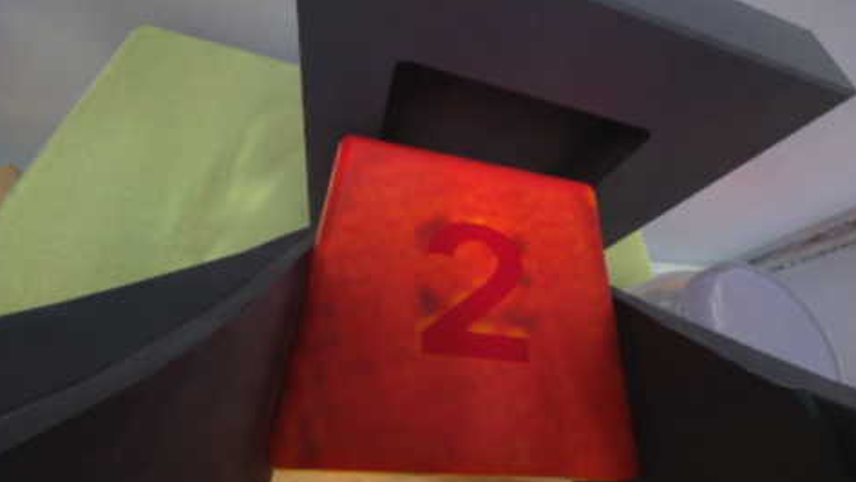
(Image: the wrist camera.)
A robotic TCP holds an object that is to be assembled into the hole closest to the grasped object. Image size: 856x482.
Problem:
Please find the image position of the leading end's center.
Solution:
(445, 218)
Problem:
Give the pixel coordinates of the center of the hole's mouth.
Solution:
(483, 181)
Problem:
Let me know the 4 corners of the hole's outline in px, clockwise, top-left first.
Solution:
(395, 57), (657, 132), (528, 244), (363, 215)
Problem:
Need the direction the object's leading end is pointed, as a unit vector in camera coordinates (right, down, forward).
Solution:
[0.06, -0.89, 0.46]
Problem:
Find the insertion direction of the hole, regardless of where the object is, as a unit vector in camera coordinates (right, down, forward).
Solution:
[0.03, -0.87, 0.49]
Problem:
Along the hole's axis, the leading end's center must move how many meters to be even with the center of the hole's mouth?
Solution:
0.0080 m
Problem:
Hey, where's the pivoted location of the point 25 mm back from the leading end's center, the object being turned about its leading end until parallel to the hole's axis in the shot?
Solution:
(442, 297)
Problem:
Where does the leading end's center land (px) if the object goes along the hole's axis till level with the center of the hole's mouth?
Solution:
(446, 196)
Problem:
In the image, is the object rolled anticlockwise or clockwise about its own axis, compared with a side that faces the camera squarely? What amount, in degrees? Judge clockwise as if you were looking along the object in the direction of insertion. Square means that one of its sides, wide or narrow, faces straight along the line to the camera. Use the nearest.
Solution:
13° clockwise
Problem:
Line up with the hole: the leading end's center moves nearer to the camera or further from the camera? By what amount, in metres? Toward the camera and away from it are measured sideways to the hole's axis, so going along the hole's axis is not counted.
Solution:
0.0076 m nearer
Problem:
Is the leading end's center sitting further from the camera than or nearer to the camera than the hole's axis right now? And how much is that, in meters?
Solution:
0.0076 m further
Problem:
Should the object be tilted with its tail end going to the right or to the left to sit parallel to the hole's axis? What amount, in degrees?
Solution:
1° right
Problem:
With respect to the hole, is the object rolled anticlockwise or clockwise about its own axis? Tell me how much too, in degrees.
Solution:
2° anticlockwise
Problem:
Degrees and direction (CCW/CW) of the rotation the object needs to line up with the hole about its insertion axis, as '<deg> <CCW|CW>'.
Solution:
2 CW
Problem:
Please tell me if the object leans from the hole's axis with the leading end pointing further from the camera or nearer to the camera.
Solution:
nearer
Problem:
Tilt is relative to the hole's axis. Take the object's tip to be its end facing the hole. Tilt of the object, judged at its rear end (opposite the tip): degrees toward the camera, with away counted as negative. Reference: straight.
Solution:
-2°
